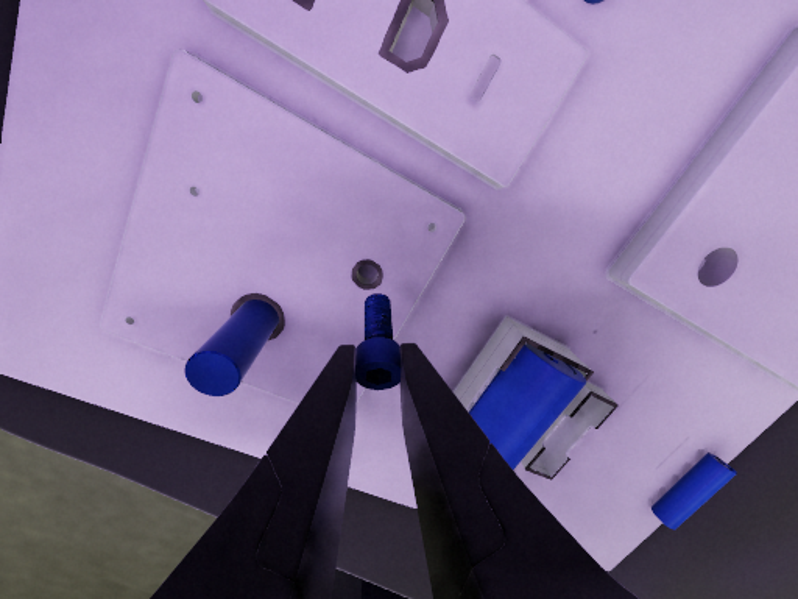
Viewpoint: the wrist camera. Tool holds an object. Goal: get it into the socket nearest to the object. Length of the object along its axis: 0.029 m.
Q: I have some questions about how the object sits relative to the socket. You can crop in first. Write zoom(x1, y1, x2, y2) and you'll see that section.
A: zoom(310, 240, 490, 420)
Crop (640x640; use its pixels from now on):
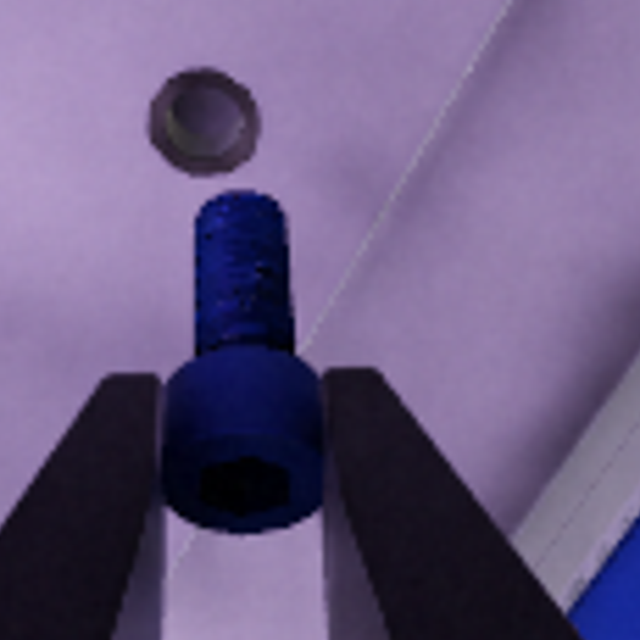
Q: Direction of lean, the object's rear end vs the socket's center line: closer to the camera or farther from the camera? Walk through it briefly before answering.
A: If it were straight, the object would be seen about 21° from end-on
It's seen about 43° from end-on
Its rear end leans 43 - 21 = 22° farther from the camera, so its leading end points closer to the camera
So: Farther
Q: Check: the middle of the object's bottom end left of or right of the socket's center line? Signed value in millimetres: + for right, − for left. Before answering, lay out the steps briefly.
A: Leading end at [240, 219], socket at [204, 124]
Gap along the axis ≈ 30.4 mm
Pushed straight in, it lands at [238, 122]
Its miss has a component of 34.7 px right
Scale that way ≈ 8.84 px/mm
Offset = 34.7 / 8.84 = 3.9 mm
So: +3.9
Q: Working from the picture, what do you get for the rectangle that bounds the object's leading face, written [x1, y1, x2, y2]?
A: [194, 184, 286, 252]
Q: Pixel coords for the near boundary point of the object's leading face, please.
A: [242, 184]
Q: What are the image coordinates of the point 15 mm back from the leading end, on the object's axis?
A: [241, 346]
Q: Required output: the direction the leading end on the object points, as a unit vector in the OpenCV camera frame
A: [-0.05, -0.67, 0.74]
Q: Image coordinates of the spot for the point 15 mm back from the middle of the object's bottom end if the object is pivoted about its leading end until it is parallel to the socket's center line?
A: [241, 289]
